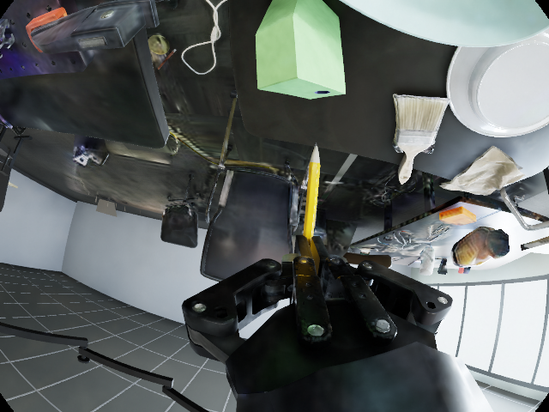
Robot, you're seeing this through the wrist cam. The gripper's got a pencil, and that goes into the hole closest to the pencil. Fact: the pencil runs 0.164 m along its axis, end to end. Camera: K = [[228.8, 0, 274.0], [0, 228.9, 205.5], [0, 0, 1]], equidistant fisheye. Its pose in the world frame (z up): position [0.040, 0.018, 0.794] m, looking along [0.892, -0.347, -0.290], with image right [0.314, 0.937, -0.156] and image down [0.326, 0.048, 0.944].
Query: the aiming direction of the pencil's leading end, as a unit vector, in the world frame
[-0.55, 0.10, -0.83]

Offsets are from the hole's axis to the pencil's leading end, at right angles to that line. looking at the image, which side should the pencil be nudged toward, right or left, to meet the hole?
right

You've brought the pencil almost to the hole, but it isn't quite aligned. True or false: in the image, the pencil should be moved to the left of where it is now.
False

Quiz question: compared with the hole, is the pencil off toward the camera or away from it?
Away from it

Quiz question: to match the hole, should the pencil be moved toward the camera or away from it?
Toward it

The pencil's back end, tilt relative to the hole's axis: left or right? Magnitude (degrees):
left, 5.7°

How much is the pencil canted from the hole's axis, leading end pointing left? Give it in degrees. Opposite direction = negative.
-5.7

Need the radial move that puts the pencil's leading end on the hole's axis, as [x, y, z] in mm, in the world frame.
[-7.8, 6.8, 5.3]

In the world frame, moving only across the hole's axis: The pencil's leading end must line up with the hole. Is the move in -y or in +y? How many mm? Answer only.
+y, 6.8 mm
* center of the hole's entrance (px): [322, 92]
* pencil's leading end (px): [316, 142]
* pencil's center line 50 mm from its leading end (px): [310, 213]
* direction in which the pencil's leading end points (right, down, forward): [0.05, -0.96, -0.29]
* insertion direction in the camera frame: [-0.05, -0.96, -0.26]
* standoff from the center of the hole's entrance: 31.7 mm
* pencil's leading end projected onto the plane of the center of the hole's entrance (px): [314, 96]
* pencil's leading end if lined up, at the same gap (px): [324, 142]
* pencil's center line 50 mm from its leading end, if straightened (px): [317, 214]
